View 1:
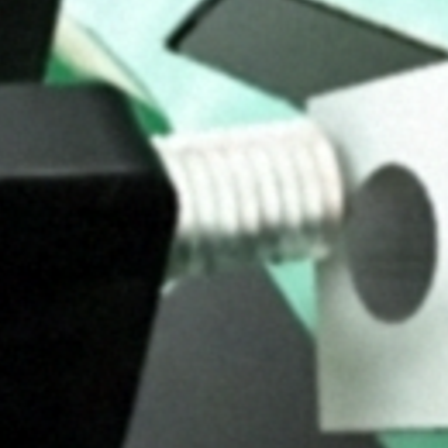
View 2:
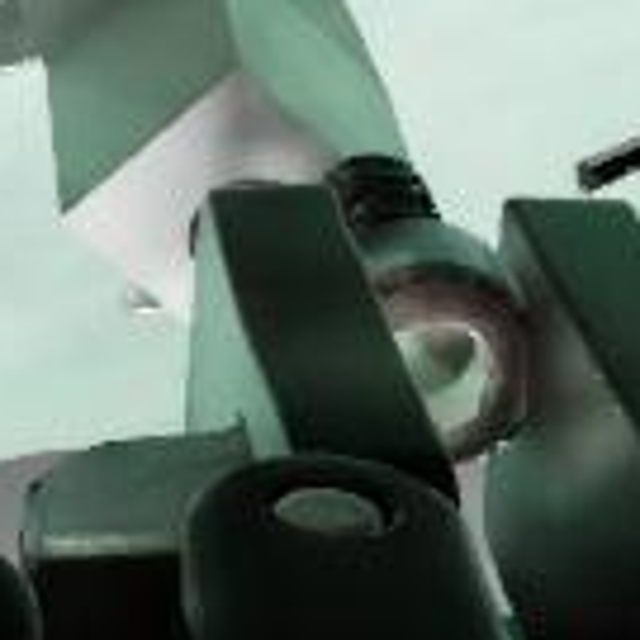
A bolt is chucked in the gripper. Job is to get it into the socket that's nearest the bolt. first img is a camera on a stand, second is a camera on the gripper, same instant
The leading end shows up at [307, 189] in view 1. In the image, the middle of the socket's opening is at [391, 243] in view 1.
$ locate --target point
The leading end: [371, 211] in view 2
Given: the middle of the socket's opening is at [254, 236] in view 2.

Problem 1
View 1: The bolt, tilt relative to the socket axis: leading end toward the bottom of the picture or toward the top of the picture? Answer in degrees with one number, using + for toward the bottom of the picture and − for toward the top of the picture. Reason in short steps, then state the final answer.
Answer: Leading end at [307, 189]
10 mm back along its center line: [138, 211]
If it were straight, that would be at [145, 184]
The difference has a component of 27.8 px toward the bottom of the picture
At about 19.23 px/mm, that's 27.8 / 19.23 = 1.4 mm
Its tail end leans asin(1.4 / 10) = 8° that way, so its leading end points toward the top of the picture
Answer: -8

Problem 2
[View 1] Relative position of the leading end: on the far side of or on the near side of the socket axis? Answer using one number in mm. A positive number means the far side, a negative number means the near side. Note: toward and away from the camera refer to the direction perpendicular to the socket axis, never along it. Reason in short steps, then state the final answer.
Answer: View 1: leading end at [307, 189], socket at [391, 243]
View 2: leading end at [371, 211], socket at [254, 236]
Let g be the gap along the axis, d the offset away from view 1's camera, and s the offset downward in view 1
s ≈ -2.7 mm
In view 1 it looks 4.5 mm out along the axis: 0.82 g + 0.57 d + 0.01 s = 4.5
In view 2 it looks 7.3 mm across the axis (right is positive): 0.9 d - 0.43 s = 7.3
Solving: g = 0.8 mm, d = 6.8 mm
Answer: 6.8

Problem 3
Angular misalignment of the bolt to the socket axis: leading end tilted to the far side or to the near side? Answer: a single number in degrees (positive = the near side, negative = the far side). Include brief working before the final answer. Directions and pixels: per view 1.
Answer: If it were straight, the bolt would be seen about 57° from end-on
It's seen about 63° from end-on
Its tail end leans 63 - 57 = 6° to the far side, so its leading end points to the near side
Answer: 6
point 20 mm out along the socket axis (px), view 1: [42, 234]
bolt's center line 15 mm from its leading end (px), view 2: [408, 308]
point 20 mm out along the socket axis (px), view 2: [295, 425]
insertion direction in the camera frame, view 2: [0.00, -0.38, 0.92]
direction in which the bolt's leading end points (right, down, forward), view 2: [0.02, -0.22, 0.98]
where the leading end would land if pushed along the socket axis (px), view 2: [369, 205]
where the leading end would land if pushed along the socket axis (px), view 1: [319, 190]
